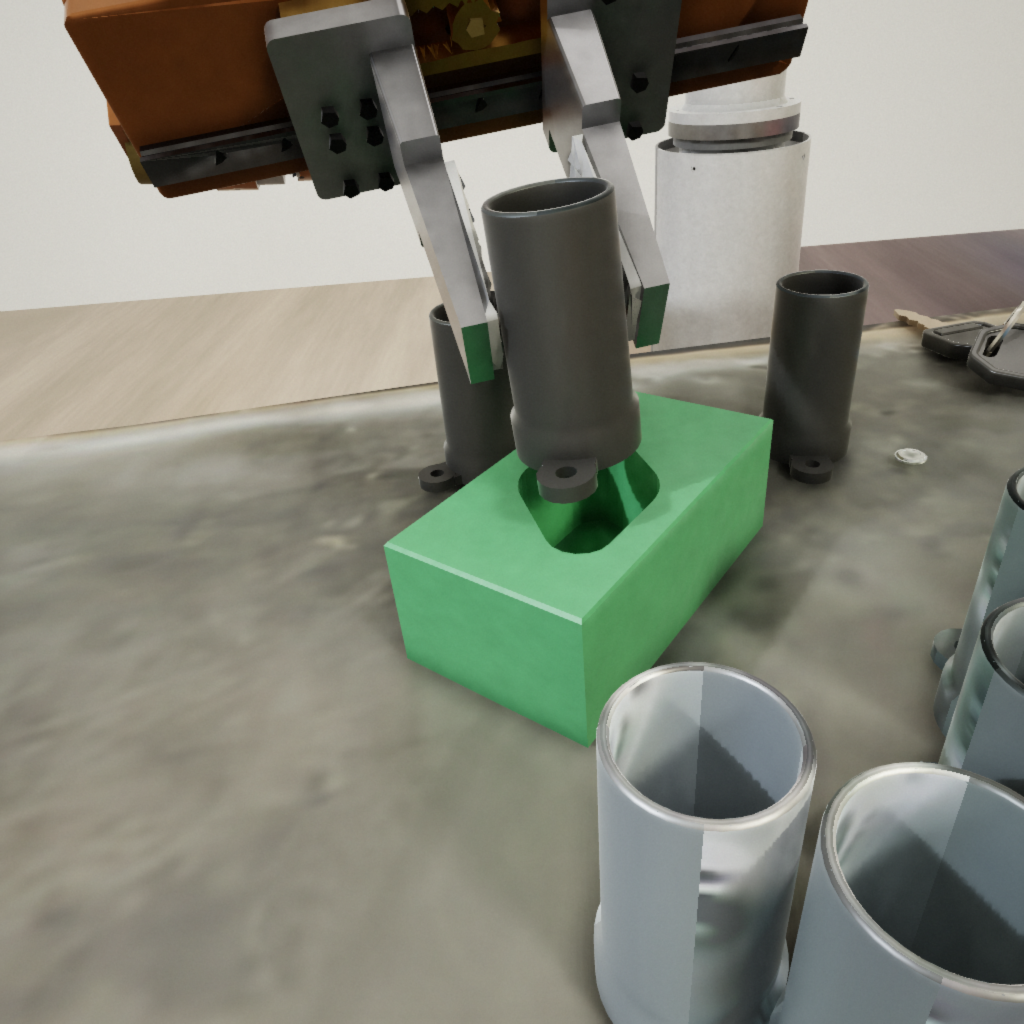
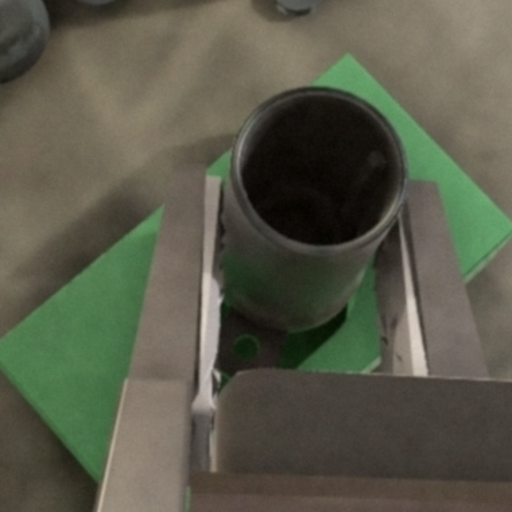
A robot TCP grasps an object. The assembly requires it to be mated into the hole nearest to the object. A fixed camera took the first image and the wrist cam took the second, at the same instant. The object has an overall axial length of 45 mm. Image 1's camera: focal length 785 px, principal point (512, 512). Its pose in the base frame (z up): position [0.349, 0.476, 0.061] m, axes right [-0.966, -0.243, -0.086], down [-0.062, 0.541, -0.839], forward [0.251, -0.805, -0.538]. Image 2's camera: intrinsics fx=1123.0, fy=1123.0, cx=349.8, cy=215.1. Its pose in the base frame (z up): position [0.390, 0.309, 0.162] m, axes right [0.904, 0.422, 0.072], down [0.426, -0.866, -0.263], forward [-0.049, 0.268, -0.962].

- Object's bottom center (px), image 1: (578, 441)
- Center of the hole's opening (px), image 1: (587, 483)
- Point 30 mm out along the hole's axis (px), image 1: (582, 336)
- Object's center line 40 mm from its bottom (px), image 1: (550, 225)
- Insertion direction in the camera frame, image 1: [0.09, 0.84, 0.54]
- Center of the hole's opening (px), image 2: (275, 272)
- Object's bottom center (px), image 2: (285, 257)
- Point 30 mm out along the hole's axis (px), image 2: (276, 225)
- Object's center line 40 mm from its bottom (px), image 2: (315, 180)
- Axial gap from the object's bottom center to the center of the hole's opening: 0.010 m
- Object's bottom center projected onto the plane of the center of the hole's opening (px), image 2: (284, 270)
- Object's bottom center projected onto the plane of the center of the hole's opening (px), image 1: (580, 484)
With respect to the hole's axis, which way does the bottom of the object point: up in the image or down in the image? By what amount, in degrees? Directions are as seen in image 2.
Down, 1°
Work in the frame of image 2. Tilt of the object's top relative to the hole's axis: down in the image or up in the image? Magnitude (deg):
Up, 1°
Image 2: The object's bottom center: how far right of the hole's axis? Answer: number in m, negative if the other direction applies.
0.002
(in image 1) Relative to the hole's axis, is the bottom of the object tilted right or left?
Right
